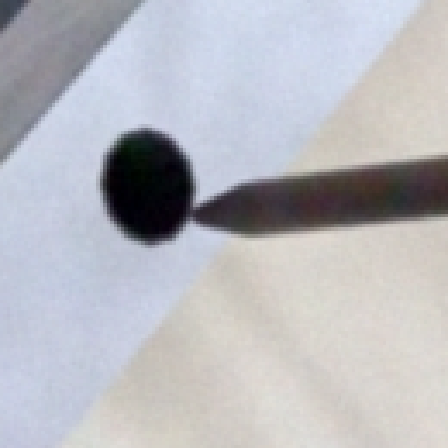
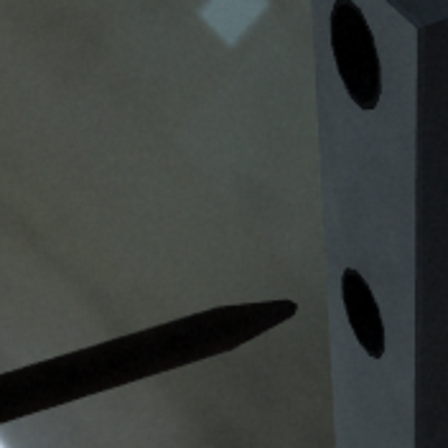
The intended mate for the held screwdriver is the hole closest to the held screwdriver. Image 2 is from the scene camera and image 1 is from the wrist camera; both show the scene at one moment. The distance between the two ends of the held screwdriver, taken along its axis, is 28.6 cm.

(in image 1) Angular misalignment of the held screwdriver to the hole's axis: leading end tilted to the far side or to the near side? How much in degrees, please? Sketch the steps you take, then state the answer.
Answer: Leading end at (195,216)
30 mm back along its center line: (398,191)
If it were straight, that would be at (414,177)
The difference has a component of 18.3 px to the near side
At about 9.43 px/mm, that's 18.3 / 9.43 = 1.9 mm
Its back end leans asin(1.9 / 30) = 4° that way, so its leading end points to the far side
So: 4 deg to the far side

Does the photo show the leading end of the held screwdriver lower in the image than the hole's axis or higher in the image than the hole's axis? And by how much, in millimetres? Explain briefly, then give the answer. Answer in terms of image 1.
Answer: Leading end at (195,216), hole at (148,186)
Gap along the axis ≈ 6.5 mm
Pushed straight in, it lands at (152,224)
Its miss has a component of 37.6 px toward the bottom of the picture
Scale that way ≈ 11.22 px/mm
Offset = 37.6 / 11.22 = 3.4 mm
So: 3.4 mm lower

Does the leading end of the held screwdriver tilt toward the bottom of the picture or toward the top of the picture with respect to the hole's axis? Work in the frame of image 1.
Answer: up
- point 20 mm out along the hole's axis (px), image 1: (285,160)
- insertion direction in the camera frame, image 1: [-0.59, 0.11, 0.80]
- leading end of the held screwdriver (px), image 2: (298,305)
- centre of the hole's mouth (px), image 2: (362,313)
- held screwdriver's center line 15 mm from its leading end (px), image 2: (173,344)
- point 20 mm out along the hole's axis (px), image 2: (197,375)
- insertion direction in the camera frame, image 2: [0.92, -0.36, 0.16]
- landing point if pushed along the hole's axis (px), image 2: (351,285)
